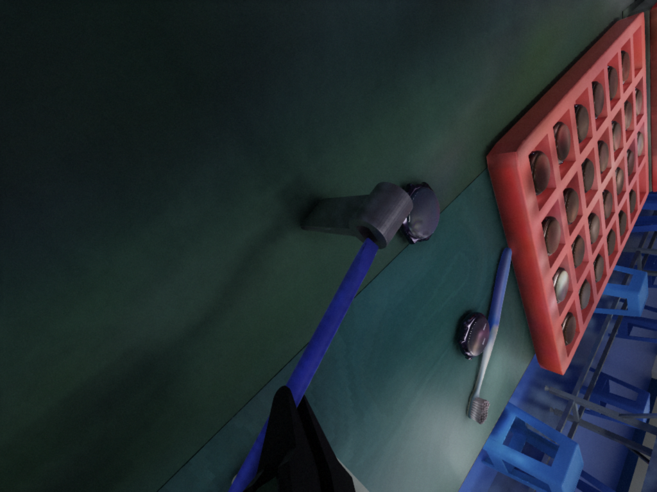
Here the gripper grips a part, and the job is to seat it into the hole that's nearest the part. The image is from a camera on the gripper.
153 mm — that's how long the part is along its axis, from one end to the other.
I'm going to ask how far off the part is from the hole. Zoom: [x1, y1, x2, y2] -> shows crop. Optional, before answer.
[310, 210, 410, 310]
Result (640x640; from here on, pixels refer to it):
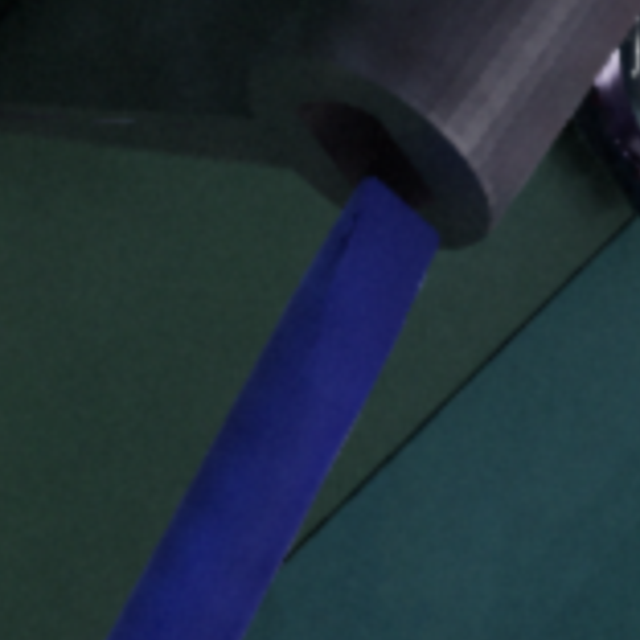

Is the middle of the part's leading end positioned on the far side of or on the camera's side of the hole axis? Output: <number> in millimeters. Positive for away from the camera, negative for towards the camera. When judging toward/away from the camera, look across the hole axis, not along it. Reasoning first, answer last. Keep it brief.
Leading end at (404, 204), hole at (365, 155)
Gap along the axis ≈ 2.9 mm
Pushed straight in, it lands at (424, 176)
Its miss has a component of 16.2 px towards the camera
Scale that way ≈ 5.76 px/mm
Offset = 16.2 / 5.76 = 2.8 mm
Answer: -2.8

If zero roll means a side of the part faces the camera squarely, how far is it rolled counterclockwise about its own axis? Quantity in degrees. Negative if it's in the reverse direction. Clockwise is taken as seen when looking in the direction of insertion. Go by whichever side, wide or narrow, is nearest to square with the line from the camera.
-33

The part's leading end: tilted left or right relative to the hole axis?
left

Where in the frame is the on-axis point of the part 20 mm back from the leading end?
(284, 431)

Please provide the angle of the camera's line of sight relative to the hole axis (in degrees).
64

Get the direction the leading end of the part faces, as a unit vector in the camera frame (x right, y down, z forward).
[0.48, -0.82, 0.31]

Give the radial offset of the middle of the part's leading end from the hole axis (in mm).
5.4
